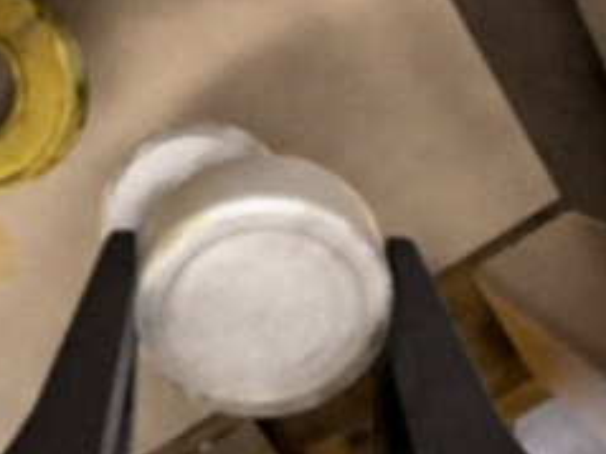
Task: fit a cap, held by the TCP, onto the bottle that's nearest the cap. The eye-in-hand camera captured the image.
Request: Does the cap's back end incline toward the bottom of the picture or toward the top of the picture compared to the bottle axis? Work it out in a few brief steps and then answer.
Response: Leading end at [260, 265]
10 mm back along its center line: [263, 309]
If it were straight, that would be at [263, 278]
The difference has a component of 32.2 px toward the bottom of the picture
At about 8.13 px/mm, that's 32.2 / 8.13 = 4.0 mm
Its back end leans asin(4.0 / 10) = 24° that way, so its leading end points toward the top of the picture
=> Down
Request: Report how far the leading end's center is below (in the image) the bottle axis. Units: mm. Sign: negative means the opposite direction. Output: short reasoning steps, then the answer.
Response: Leading end at [260, 265], bottle at [197, 229]
Gap along the axis ≈ 8.2 mm
Pushed straight on, it lands at [258, 256]
Its miss has a component of 27.4 px toward the bottom of the picture
Scale that way ≈ 7.35 px/mm
Offset = 27.4 / 7.35 = 3.7 mm
=> +3.7
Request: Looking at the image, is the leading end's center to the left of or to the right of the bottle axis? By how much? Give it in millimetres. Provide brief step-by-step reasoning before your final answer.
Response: Leading end at [260, 265], bottle at [197, 229]
Gap along the axis ≈ 8.2 mm
Pushed straight on, it lands at [258, 256]
Its miss has a component of 60.4 px to the right
Scale that way ≈ 7.41 px/mm
Offset = 60.4 / 7.41 = 8.2 mm
=> 8.2 mm right
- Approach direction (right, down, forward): [-0.09, -0.21, 0.97]
